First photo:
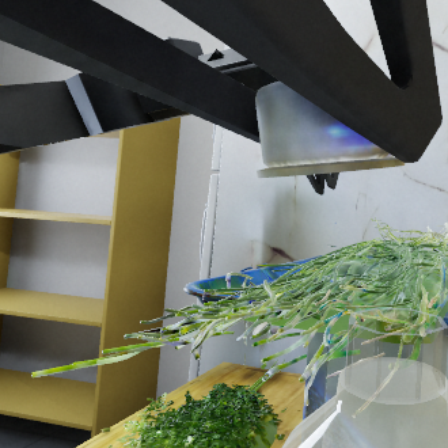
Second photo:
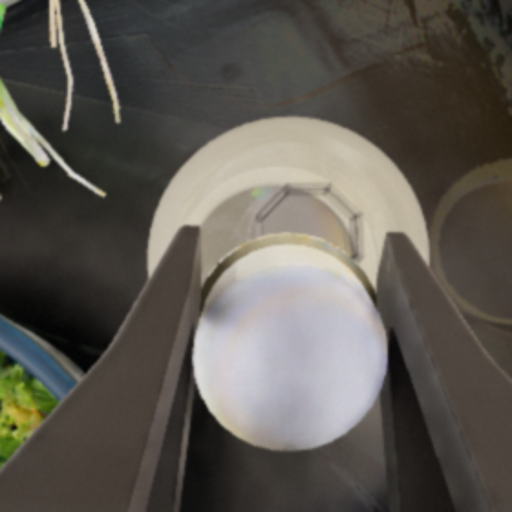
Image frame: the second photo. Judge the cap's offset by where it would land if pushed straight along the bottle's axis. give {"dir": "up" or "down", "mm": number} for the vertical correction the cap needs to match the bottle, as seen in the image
{"dir": "up", "mm": 18.1}

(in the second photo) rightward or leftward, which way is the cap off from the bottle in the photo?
leftward

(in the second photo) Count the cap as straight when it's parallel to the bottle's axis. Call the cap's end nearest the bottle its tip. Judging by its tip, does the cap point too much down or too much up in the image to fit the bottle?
up

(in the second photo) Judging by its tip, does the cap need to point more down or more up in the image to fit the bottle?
down

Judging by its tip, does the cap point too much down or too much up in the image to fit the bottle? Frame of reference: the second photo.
up
